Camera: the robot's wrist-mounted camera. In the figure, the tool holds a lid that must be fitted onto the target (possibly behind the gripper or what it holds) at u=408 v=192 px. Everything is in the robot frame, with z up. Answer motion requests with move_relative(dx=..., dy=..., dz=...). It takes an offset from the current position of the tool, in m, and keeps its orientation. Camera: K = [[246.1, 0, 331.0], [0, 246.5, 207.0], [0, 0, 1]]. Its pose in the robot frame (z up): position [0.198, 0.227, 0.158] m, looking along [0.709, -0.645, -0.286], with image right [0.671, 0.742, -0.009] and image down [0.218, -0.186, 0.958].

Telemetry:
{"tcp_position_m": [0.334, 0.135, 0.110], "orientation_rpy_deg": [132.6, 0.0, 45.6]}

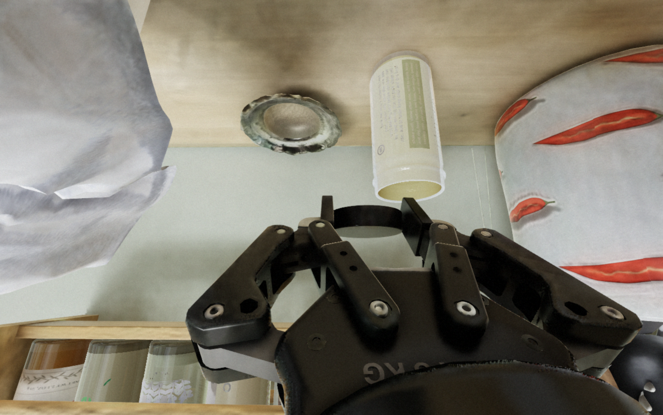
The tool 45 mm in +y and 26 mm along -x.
move_relative(dx=-0.026, dy=0.045, dz=0.000)
